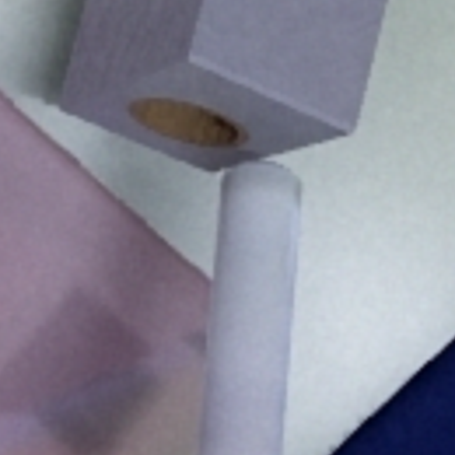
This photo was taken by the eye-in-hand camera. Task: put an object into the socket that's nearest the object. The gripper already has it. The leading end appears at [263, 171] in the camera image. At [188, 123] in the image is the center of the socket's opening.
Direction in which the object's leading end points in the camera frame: [0.08, -0.96, 0.25]
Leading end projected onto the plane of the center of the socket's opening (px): [270, 142]
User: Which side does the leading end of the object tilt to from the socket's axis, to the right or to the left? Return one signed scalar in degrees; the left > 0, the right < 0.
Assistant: 8
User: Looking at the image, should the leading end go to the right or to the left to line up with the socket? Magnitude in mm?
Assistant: Left, 7.6 mm
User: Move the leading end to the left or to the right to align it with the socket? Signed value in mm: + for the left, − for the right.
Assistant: 7.6
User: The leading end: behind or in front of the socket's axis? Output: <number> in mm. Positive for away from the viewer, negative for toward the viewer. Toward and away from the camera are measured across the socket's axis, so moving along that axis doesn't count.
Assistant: -0.8
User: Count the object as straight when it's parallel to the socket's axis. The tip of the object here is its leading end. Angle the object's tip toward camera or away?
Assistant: toward
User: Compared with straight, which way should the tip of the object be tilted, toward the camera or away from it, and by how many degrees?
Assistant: Toward the camera, 9°
